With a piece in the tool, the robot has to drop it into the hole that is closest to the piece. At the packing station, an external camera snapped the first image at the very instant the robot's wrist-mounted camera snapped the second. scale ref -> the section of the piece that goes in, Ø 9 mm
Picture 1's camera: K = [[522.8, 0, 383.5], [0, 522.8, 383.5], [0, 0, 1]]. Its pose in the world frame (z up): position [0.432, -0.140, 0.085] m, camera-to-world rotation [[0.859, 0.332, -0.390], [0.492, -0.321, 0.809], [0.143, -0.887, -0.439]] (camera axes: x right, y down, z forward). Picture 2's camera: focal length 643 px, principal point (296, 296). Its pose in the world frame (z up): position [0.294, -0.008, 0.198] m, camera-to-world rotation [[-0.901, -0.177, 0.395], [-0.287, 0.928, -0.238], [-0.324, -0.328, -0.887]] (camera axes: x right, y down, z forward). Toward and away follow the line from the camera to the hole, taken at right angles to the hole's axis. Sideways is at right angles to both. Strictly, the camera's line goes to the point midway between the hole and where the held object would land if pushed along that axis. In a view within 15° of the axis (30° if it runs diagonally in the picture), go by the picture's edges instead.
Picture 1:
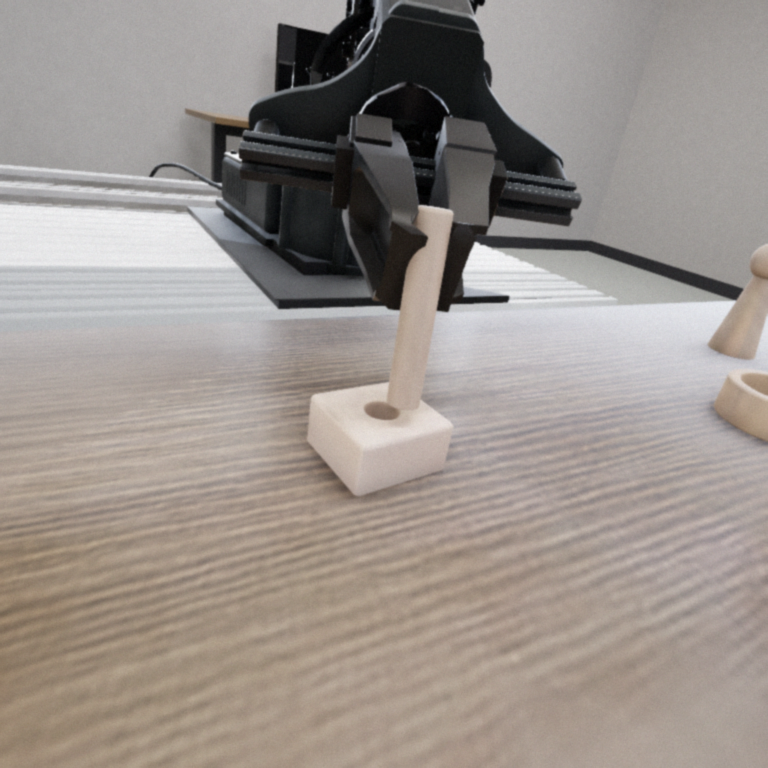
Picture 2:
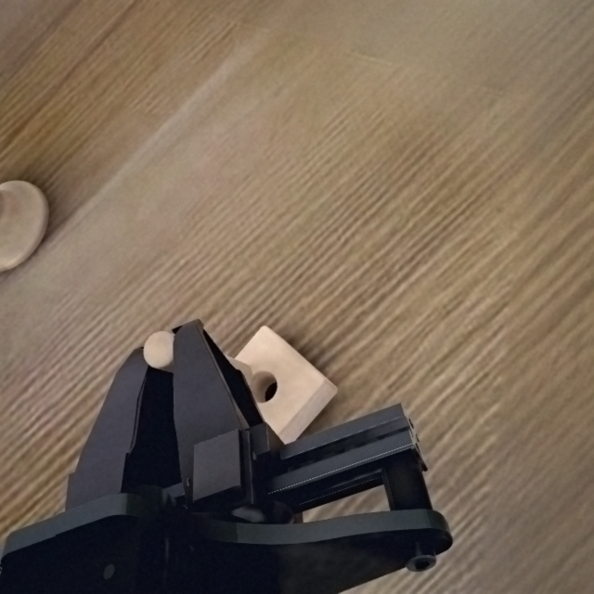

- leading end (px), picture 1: (402, 403)
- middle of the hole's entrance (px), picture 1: (382, 409)
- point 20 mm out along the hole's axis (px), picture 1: (393, 342)
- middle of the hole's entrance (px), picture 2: (261, 386)
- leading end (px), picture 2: (239, 376)
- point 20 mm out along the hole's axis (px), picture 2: (235, 372)
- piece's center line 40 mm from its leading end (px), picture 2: (176, 354)
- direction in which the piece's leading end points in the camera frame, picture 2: [0.31, 0.25, 0.92]
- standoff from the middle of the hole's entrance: 4.6 mm
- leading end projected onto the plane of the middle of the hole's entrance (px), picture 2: (245, 379)
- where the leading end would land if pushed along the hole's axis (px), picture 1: (400, 418)
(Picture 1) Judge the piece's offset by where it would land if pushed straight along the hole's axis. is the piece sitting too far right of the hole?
yes
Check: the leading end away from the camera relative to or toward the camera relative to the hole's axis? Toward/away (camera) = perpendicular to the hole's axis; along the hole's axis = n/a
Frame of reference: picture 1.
toward
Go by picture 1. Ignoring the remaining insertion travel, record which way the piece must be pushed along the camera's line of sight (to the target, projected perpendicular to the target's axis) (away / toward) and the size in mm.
Away, 3.2 mm
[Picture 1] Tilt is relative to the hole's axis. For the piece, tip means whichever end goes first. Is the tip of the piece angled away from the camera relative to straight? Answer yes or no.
no
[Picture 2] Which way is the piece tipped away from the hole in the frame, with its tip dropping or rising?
rising
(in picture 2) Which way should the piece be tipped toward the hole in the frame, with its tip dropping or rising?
dropping
